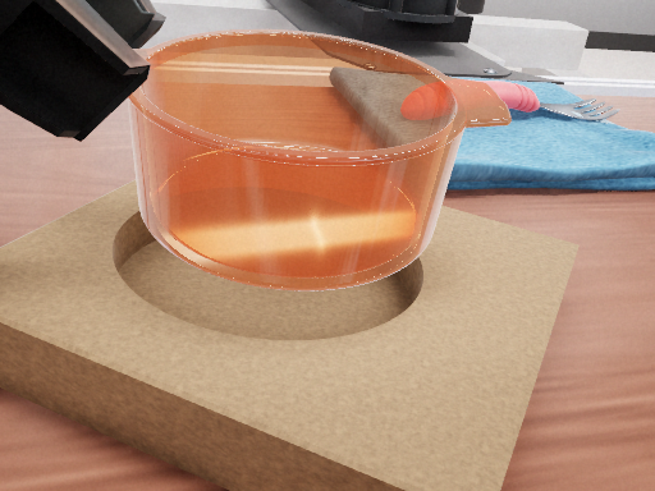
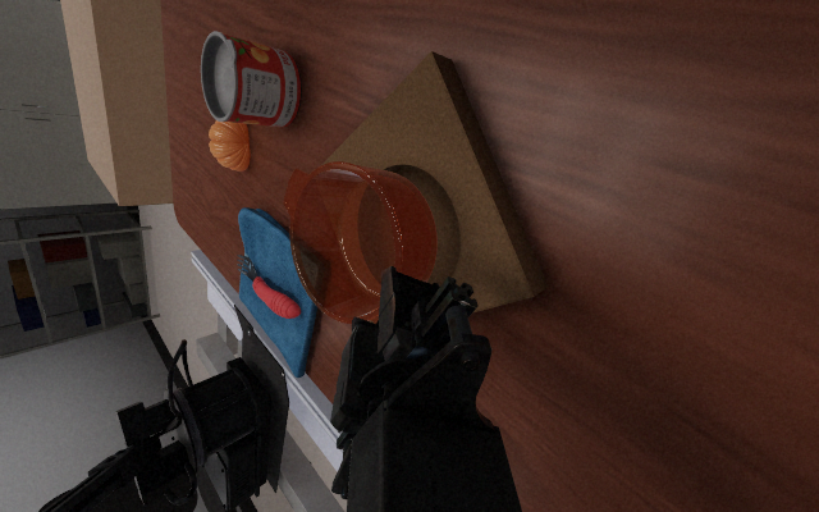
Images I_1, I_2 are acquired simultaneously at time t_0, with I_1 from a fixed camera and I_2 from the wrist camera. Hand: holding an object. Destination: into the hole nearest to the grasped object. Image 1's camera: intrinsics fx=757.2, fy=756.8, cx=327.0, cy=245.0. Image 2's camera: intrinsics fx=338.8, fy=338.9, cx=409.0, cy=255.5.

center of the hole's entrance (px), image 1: [271, 250]
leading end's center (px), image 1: [288, 209]
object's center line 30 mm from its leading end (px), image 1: [297, 110]
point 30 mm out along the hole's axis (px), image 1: [282, 152]
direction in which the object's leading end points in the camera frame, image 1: [-0.11, 0.84, 0.53]
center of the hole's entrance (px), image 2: [402, 235]
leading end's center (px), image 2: [383, 238]
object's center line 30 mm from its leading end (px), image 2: [348, 243]
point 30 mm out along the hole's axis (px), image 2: [367, 242]
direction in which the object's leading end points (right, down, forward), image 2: [0.60, -0.14, 0.78]
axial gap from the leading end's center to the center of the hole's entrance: 11.5 mm
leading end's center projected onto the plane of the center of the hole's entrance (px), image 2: [396, 235]
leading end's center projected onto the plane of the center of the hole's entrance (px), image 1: [284, 245]

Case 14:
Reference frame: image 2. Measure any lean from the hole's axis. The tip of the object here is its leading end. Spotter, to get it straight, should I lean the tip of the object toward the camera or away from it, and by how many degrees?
Toward the camera, 5°

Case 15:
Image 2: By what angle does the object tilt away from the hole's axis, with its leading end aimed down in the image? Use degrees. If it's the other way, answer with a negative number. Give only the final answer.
2

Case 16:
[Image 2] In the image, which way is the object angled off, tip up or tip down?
Tip down

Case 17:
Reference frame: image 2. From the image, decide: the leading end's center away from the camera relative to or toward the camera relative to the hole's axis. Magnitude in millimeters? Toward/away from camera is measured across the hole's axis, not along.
away, 5.2 mm

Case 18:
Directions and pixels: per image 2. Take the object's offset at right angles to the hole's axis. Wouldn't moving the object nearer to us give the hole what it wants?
Yes
